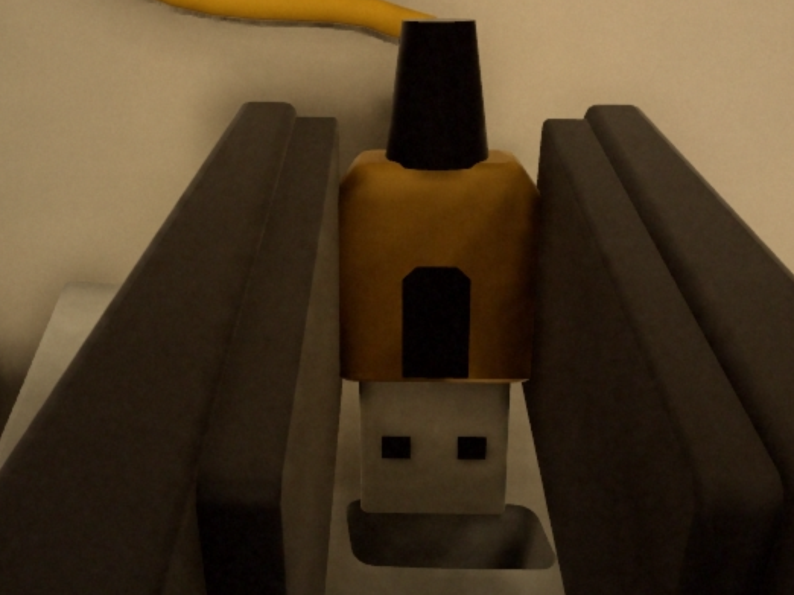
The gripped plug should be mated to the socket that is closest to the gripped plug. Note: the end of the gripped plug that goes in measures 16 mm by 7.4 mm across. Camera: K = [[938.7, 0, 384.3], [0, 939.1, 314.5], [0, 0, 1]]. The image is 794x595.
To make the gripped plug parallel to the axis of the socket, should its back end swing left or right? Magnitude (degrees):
right, 9.2°
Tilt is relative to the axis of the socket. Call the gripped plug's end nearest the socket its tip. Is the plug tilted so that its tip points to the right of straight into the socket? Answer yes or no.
yes
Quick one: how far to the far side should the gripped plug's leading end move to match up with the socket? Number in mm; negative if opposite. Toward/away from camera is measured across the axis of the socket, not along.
0
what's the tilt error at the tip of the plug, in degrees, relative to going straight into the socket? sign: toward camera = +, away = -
+3.8°
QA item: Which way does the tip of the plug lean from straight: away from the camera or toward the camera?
The tip leans 3.8° toward the camera.
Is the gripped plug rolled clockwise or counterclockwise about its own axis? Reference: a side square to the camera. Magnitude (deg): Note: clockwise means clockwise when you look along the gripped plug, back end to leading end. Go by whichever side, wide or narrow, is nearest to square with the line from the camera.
counterclockwise, 1.3°
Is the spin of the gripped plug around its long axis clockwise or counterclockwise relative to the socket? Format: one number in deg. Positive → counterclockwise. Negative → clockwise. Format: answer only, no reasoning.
-9.7
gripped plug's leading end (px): (432, 500)
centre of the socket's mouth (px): (449, 533)
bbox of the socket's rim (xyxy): [343, 497, 561, 571]
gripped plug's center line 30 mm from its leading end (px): (437, 147)
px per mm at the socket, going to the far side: 7.2
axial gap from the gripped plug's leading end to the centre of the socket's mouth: 3 mm
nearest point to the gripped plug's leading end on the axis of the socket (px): (455, 506)
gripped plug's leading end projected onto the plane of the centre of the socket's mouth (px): (427, 527)
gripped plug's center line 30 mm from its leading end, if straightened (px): (500, 160)
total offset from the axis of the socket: 2 mm
